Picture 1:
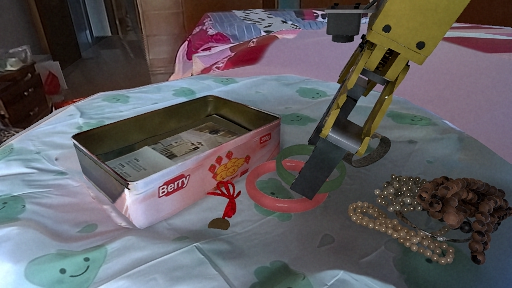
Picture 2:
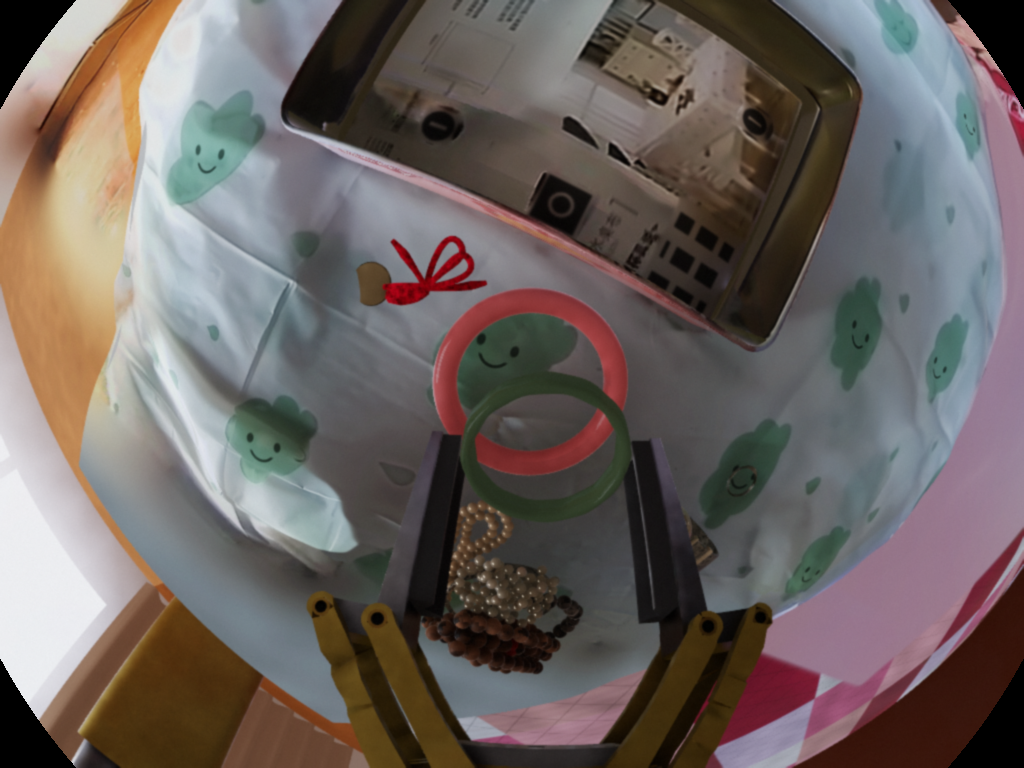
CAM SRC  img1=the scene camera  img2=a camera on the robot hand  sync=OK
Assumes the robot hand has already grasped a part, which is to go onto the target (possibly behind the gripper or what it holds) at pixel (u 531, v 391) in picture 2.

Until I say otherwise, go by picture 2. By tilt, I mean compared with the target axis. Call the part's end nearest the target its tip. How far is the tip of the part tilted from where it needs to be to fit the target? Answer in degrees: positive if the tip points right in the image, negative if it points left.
+3°

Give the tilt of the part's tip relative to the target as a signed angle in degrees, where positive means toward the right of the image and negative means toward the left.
+3°

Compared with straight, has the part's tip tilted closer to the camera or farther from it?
Closer to the camera.

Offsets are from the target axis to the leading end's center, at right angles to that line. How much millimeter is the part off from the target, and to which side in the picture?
2.3 mm to the right

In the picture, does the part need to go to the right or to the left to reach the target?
It needs to go to the left.

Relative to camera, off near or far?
Far

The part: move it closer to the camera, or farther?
Closer

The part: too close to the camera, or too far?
Too far
